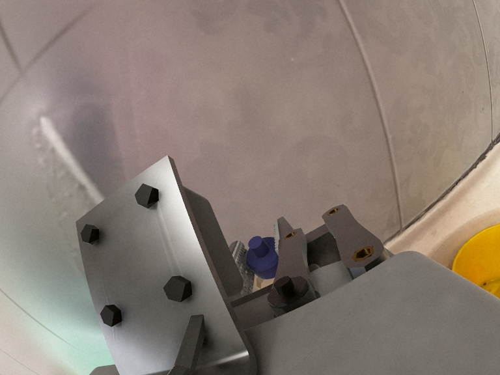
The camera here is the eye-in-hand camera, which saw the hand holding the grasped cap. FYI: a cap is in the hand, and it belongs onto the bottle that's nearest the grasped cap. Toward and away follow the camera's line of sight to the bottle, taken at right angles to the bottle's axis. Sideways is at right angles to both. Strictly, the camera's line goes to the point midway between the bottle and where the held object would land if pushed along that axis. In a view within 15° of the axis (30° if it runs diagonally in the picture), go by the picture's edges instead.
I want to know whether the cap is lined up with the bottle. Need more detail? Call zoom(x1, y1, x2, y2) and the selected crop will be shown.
zoom(230, 210, 330, 310)
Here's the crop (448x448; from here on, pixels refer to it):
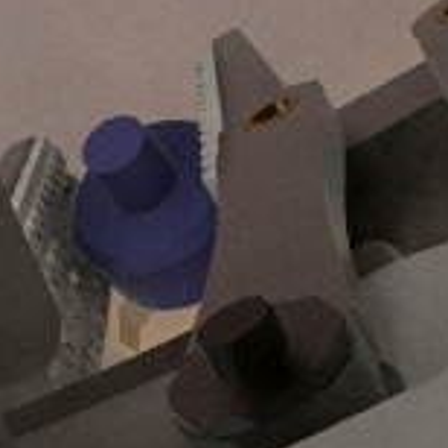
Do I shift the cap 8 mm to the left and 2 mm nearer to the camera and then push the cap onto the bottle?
Not yet. Tilt the cap's upper end 4 degrees further from the camera, pivoting on its leading end. Then make that move, and push it straight on.
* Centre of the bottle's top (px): [168, 308]
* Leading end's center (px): [183, 232]
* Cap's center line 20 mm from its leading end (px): [120, 152]
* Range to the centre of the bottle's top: 16.2 cm
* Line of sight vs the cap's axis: 41 degrees
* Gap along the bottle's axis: 9 mm
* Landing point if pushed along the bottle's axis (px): [208, 265]
